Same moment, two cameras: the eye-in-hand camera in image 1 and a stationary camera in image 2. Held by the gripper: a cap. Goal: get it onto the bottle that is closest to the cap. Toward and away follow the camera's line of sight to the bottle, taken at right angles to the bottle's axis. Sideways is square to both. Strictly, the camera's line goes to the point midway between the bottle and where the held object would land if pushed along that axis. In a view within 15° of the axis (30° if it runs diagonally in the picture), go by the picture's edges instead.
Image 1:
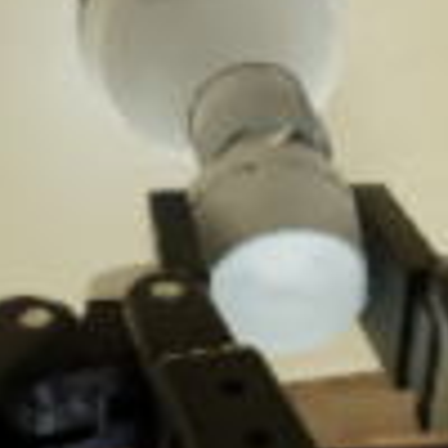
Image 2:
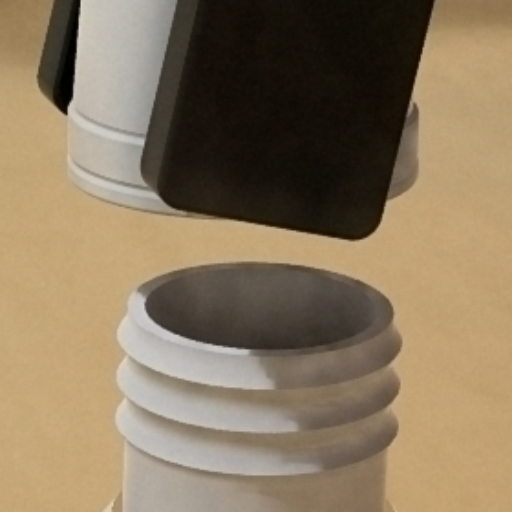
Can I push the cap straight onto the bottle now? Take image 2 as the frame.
Not yet. Swing the cap's back end 4° toward the camera, pivoting on its leading end. Move the cap 2.0 mm right and 3.6 mm toward the camera. Then guide it straight on.
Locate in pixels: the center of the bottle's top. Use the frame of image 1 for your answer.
(270, 172)
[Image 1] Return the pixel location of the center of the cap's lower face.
(264, 213)
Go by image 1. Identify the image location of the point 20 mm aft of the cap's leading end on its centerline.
(282, 283)
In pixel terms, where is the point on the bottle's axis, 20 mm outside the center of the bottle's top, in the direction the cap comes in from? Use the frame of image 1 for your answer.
(296, 234)
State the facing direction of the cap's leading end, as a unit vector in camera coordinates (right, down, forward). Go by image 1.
[-0.04, -0.62, 0.78]
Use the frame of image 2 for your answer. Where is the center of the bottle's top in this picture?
(260, 307)
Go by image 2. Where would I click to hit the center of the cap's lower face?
(242, 175)
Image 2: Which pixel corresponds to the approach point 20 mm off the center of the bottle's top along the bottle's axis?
(266, 105)
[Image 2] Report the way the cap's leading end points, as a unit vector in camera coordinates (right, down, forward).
[0.00, 0.96, 0.28]
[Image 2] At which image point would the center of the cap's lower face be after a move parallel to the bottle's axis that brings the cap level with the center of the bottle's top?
(239, 294)
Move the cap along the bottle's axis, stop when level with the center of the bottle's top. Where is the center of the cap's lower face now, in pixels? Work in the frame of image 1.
(250, 177)
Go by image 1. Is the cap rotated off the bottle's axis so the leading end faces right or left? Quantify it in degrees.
Right, 4°
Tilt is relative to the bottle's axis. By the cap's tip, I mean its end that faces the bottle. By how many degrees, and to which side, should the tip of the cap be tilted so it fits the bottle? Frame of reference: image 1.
4° to the left
